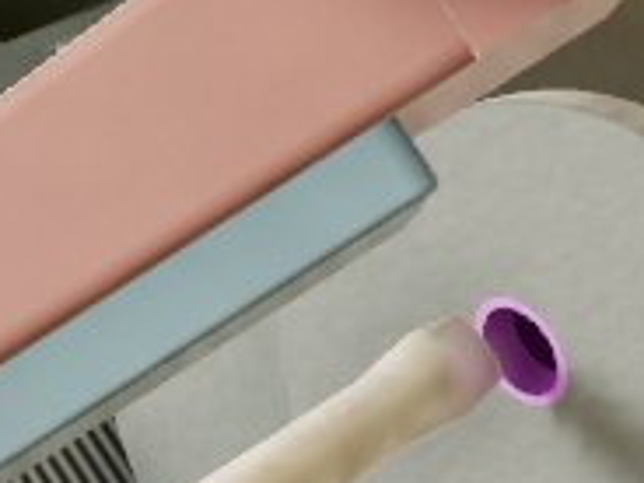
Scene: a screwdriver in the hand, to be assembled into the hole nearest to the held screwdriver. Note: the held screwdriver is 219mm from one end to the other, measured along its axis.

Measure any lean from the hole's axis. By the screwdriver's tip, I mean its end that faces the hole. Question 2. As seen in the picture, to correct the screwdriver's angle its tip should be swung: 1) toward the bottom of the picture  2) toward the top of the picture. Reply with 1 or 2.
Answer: 1
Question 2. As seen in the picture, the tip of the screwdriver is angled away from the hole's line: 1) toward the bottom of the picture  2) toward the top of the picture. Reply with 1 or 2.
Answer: 2
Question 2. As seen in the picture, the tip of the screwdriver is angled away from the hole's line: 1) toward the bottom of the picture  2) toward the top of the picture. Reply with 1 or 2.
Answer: 2
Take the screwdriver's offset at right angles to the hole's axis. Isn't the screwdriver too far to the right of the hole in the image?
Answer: No
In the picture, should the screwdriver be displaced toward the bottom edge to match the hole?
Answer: Yes
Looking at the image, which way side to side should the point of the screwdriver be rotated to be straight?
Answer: Left
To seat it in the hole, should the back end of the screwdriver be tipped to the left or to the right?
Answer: right
